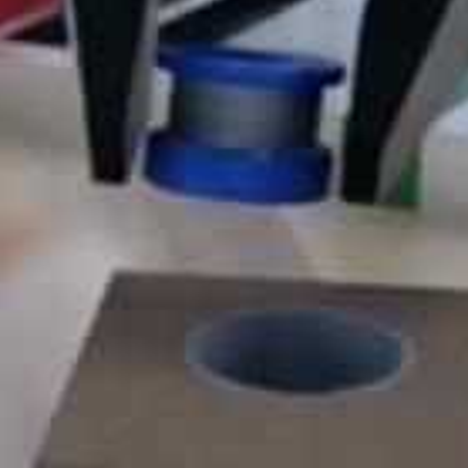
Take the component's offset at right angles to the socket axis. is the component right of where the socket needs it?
no
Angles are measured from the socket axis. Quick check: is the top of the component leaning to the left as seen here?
No.
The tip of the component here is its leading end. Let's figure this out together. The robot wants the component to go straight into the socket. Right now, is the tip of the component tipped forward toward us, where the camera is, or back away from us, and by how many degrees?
Forward toward us, 10 degrees.
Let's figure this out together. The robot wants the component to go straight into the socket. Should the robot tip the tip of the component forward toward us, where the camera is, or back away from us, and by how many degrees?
Back away from us, 10 degrees.
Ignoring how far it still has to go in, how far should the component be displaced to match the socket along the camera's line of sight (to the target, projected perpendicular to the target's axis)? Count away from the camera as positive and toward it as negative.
-5.7 mm
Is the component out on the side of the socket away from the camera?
Yes
